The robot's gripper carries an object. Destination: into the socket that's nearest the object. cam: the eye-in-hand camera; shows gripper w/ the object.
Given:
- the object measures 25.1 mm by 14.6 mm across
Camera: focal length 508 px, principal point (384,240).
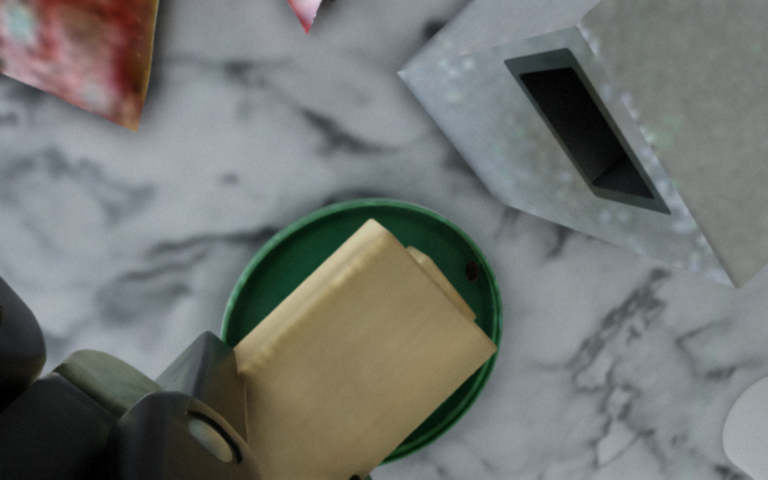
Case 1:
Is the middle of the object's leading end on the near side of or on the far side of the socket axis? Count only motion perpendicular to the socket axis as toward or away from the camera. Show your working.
Leading end at (432,279), socket at (584,134)
Gap along the axis ≈ 34.4 mm
Pushed straight in, it lands at (591,130)
Its miss has a component of 7.9 px to the near side
Scale that way ≈ 2.84 px/mm
Offset = 7.9 / 2.84 = 2.8 mm
Answer: near side

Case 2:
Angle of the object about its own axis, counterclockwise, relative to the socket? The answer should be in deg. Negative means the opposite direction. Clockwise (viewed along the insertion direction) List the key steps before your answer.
Across its leading end, its midline runs from (379,222) to (481,332)
Matched to the socket, that would run from (380,224) to (479,329)
So it's rolled about 5° counterclockwise
Answer: 5

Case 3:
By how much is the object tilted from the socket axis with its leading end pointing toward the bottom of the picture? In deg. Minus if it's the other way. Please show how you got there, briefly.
Leading end at (432,279)
30 mm back along its center line: (293,413)
If it were straight, that would be at (291,412)
The difference has a component of 1.9 px toward the bottom of the picture
At about 6.51 px/mm, that's 1.9 / 6.51 = 0.3 mm
Its tail end leans asin(0.3 / 30) = 1° that way, so its leading end points toward the top of the picture
Answer: -1

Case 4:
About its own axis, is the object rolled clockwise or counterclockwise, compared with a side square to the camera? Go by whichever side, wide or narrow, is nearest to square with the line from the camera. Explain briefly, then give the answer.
Across its leading end, its midline runs from (379,222) to (481,332)
Square to the camera, that would run from (377,222) to (489,339)
So it's rolled about 22° clockwise
Answer: clockwise
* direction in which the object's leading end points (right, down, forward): [0.72, -0.69, 0.02]
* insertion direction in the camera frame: [0.73, -0.68, 0.02]
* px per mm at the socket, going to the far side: 2.7
